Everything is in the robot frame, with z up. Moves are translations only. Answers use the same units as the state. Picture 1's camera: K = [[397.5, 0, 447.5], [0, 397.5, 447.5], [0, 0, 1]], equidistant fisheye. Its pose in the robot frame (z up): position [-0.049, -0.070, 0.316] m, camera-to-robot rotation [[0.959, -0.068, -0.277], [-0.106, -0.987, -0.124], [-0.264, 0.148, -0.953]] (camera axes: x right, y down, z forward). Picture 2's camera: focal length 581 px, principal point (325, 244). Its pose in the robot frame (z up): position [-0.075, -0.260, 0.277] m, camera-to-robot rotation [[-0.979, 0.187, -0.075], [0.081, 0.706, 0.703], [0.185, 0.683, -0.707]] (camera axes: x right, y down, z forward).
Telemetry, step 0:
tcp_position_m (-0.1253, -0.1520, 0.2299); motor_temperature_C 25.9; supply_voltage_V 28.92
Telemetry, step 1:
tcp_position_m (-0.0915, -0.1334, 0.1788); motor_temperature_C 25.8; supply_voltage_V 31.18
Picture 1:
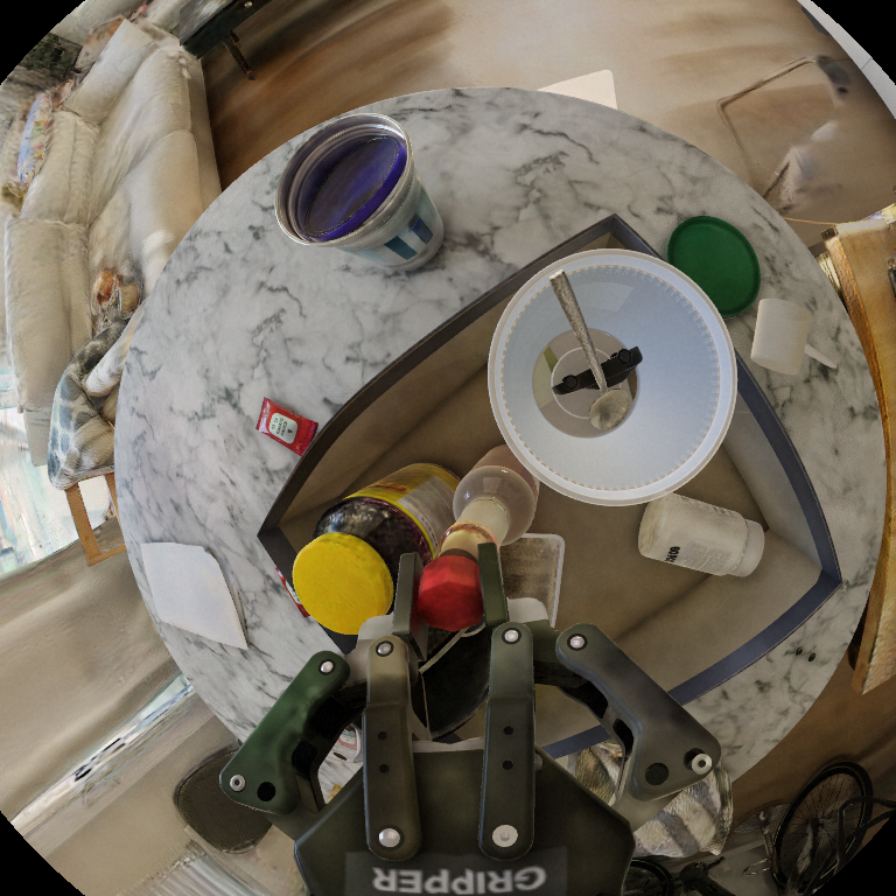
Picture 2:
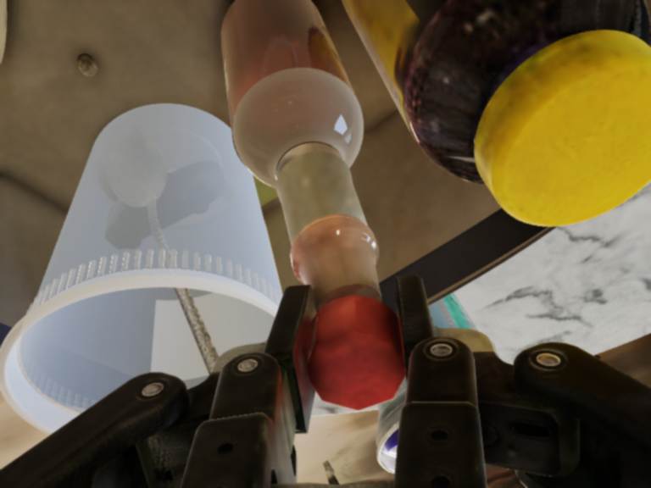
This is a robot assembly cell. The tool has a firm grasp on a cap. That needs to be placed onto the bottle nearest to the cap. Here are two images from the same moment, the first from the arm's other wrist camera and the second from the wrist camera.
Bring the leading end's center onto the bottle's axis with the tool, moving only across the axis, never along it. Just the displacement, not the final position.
(-0.0005, 0.0004, 0.0000)

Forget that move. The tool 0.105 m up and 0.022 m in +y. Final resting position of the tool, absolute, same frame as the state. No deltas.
(-0.0915, -0.1114, 0.2838)

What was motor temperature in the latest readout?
25.8 C
